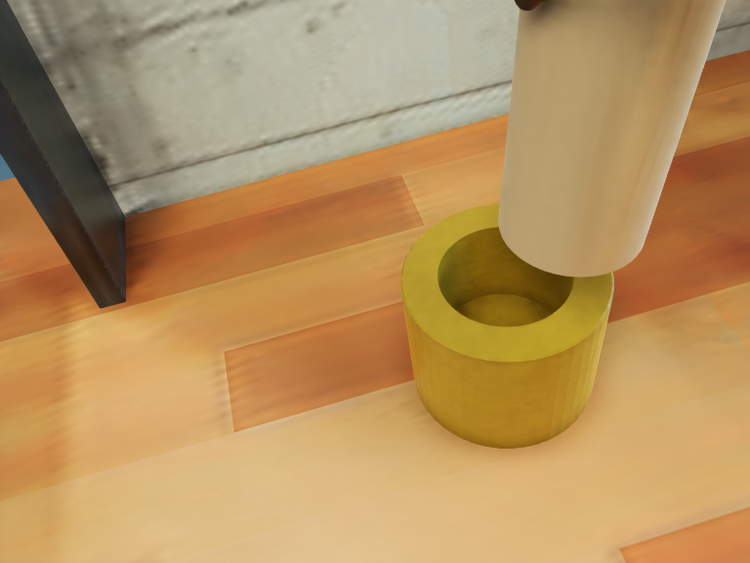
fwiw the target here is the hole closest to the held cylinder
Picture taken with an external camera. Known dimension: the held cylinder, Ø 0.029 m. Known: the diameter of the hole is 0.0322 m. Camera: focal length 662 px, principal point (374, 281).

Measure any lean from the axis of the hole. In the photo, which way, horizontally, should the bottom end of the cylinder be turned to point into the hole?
Right

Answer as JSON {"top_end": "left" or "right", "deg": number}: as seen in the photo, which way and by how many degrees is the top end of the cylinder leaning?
{"top_end": "right", "deg": 3}

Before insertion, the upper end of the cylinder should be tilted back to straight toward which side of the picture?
Left

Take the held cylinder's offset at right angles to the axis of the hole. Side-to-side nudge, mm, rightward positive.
-13.3 mm

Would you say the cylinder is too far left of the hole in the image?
No

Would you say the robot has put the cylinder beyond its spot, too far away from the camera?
No
